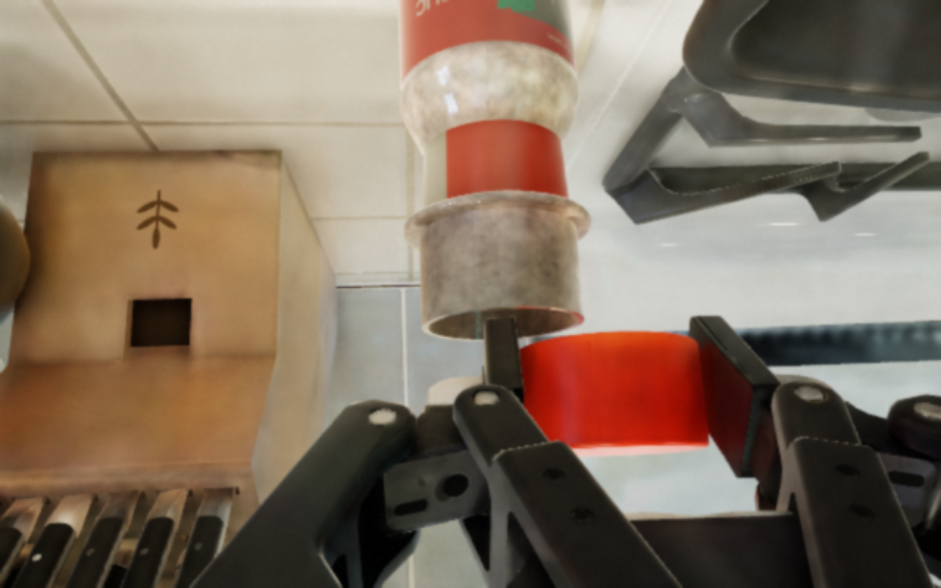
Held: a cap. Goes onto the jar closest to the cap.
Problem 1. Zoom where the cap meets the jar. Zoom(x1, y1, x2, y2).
zoom(300, 38, 850, 588)
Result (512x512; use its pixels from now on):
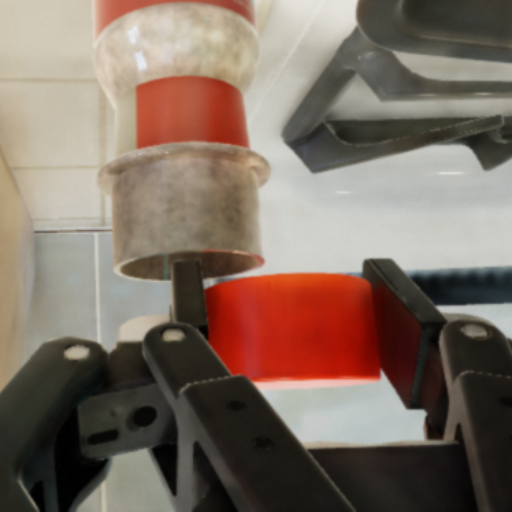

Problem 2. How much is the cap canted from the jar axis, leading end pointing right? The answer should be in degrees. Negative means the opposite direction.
1

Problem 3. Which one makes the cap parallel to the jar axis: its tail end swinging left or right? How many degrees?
Right, 1°

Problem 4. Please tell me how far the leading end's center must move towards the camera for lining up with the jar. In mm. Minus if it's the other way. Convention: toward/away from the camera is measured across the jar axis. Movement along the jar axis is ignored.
8.0

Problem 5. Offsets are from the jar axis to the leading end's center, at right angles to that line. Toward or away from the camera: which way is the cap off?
Away from the camera

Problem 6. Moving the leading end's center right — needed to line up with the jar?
No

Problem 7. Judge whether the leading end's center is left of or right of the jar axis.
Right

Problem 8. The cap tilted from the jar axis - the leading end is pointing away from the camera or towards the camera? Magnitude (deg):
Away, 2°
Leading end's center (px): (283, 290)
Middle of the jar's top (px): (188, 267)
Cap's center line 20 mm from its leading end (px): (289, 370)
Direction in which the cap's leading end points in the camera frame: [-0.03, -0.96, 0.27]
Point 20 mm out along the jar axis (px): (193, 348)
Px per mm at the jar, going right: 4.0
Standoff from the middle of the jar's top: 6.1 mm
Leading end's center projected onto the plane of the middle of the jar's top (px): (280, 267)
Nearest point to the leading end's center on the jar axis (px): (190, 291)
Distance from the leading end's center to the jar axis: 24.4 mm
